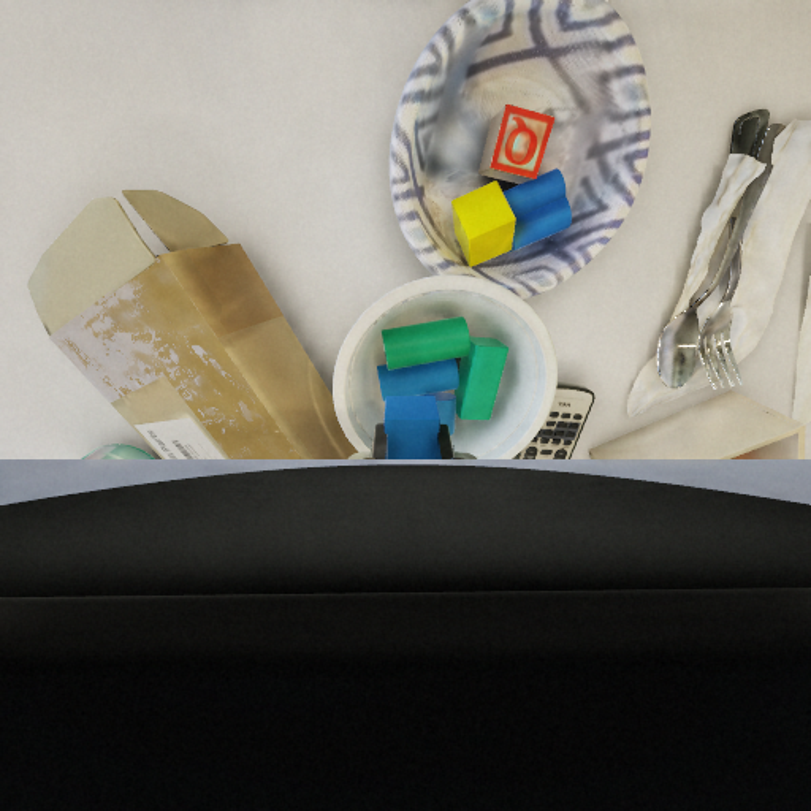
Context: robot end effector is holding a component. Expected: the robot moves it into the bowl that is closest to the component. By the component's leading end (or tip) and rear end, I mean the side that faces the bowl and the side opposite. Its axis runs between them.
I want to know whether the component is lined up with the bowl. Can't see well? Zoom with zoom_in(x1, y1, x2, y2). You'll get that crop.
zoom_in(200, 170, 650, 620)
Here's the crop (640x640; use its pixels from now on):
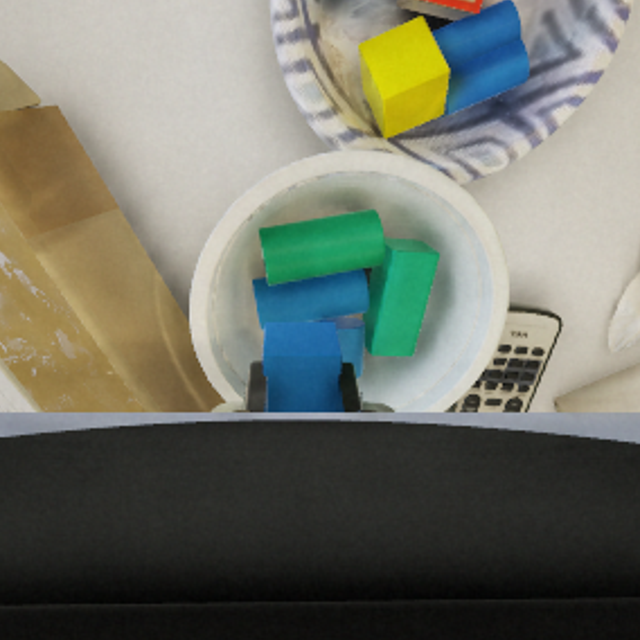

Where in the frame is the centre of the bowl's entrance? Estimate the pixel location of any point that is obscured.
[348, 320]

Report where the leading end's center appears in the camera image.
[299, 380]

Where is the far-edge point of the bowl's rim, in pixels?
[367, 431]

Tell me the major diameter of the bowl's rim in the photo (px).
288 px

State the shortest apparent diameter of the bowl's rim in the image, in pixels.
257 px

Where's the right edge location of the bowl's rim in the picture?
[491, 291]

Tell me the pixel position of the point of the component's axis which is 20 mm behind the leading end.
[300, 406]

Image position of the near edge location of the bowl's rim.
[324, 174]

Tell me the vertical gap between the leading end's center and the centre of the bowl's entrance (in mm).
26 mm

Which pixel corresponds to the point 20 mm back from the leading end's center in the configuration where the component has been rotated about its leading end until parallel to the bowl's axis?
[301, 406]

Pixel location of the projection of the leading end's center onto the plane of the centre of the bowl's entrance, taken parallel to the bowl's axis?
[296, 352]

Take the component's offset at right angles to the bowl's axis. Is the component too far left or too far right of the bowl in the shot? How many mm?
Left, 28 mm

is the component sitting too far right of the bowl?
no

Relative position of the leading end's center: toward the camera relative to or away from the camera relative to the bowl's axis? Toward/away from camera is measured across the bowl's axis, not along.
away

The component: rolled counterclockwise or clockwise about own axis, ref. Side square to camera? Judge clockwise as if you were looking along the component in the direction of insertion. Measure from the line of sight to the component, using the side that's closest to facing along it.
clockwise
